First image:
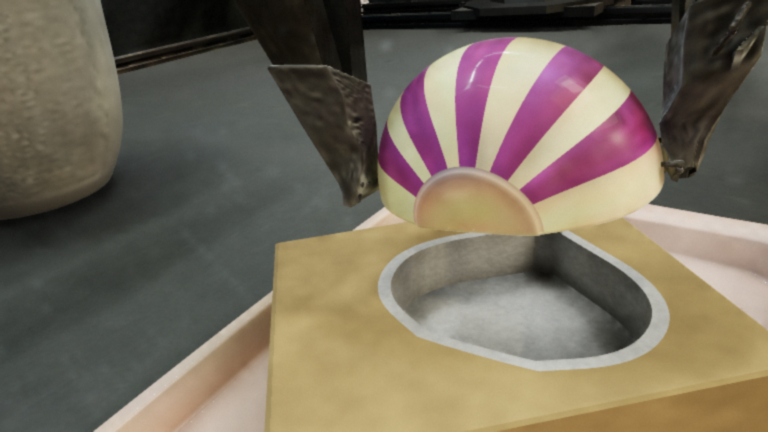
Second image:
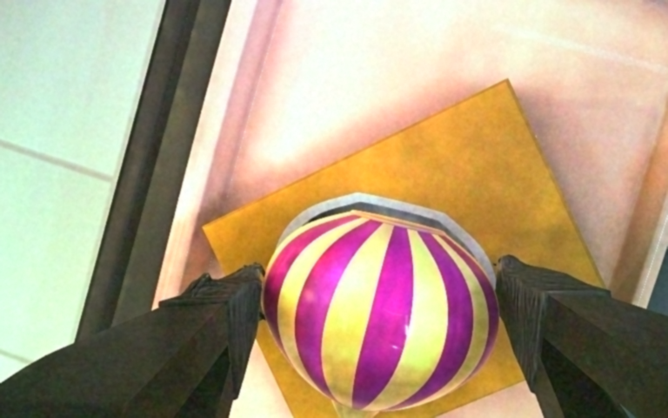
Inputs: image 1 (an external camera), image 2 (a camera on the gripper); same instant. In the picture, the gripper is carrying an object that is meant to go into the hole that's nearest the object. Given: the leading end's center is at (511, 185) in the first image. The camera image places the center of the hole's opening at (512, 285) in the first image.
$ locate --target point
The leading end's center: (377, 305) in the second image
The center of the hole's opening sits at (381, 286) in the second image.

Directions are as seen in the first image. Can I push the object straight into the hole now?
No. Swing the object's rear end 7 degrees right, pivoting on its leading end. Then push it straight in.
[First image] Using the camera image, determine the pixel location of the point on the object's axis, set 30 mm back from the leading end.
(493, 39)
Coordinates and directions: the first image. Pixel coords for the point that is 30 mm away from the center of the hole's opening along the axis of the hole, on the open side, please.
(513, 164)
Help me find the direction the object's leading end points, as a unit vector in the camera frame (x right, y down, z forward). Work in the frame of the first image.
[0.22, 0.88, 0.43]
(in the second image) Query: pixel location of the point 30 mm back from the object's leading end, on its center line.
(386, 337)
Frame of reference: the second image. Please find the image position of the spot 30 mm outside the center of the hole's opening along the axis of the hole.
(374, 311)
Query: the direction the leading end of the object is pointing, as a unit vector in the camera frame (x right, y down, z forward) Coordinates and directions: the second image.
[0.01, -0.05, 1.00]
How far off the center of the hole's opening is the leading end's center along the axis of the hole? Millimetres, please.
25.5 mm
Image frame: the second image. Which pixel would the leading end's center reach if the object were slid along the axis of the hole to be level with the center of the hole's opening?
(382, 285)
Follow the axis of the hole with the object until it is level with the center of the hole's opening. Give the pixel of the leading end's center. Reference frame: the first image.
(511, 286)
